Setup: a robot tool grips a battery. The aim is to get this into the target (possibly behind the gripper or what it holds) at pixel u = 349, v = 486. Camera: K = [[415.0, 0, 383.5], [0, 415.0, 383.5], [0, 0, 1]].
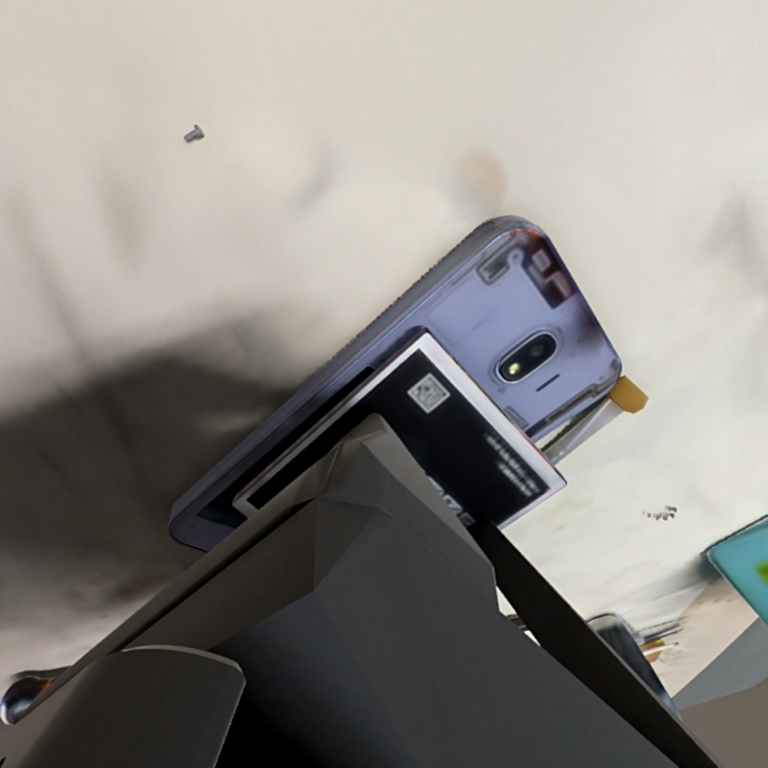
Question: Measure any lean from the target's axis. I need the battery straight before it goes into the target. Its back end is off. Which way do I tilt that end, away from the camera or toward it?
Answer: Away from the camera.

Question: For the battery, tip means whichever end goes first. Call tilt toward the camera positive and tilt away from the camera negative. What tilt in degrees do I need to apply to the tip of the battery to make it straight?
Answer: +19°

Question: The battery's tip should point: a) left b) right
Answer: a

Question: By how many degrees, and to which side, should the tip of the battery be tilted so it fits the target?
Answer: 10° to the left

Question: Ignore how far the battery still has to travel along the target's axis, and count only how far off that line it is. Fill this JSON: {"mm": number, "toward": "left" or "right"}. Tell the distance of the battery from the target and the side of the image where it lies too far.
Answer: {"mm": 15.0, "toward": "right"}

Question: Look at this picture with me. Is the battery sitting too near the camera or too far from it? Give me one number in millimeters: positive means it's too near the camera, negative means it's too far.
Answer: +13.7 mm

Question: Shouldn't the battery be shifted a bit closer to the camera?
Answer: No

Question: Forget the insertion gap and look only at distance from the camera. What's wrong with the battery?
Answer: Too close to the camera.
